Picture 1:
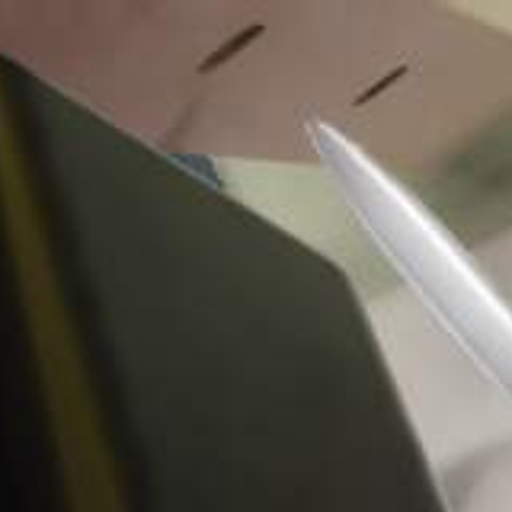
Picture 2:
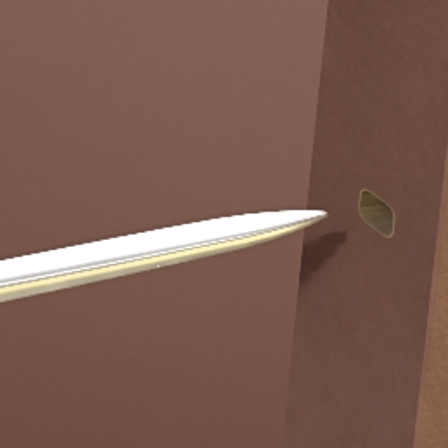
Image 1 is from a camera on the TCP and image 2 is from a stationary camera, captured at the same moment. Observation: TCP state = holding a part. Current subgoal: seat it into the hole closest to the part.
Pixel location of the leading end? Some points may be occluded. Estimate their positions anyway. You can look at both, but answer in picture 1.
x=308, y=117
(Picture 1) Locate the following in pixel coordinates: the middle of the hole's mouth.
x=230, y=48
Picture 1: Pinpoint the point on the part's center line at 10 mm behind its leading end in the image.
x=396, y=220
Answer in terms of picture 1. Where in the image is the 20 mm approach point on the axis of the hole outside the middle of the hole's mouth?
x=381, y=272
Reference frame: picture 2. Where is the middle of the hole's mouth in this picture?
x=376, y=213
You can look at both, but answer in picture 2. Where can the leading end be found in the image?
x=325, y=213
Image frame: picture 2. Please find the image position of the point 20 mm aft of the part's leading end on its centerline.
x=166, y=246
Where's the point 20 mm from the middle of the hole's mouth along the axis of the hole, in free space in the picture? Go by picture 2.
x=206, y=235
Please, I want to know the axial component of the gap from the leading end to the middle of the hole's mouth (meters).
0.0079
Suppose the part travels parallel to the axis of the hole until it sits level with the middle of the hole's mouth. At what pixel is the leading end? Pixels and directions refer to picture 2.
x=392, y=204
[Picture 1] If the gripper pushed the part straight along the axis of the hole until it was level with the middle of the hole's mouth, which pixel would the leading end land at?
x=246, y=26
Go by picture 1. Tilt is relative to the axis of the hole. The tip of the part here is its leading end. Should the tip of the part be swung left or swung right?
It should be swung right.
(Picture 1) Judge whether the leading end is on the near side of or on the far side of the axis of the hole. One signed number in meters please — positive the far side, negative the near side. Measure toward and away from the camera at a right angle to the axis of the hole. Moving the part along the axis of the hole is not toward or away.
-0.0026
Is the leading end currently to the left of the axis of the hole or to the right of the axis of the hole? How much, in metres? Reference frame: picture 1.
0.0021 m right
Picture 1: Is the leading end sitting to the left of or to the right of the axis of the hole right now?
right
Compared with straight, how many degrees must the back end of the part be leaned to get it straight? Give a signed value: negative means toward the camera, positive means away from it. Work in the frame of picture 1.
+2°
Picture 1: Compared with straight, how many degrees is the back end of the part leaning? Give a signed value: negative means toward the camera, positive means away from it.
-2°
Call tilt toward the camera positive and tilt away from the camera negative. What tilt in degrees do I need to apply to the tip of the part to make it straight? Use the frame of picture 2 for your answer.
+7°
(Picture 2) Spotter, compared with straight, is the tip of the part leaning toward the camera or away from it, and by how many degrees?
Away from the camera, 7°
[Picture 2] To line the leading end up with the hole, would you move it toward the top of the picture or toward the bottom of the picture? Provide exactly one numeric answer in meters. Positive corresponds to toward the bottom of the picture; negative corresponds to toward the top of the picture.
0.0006
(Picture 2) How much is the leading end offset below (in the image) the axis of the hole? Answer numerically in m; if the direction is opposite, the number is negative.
-0.0006
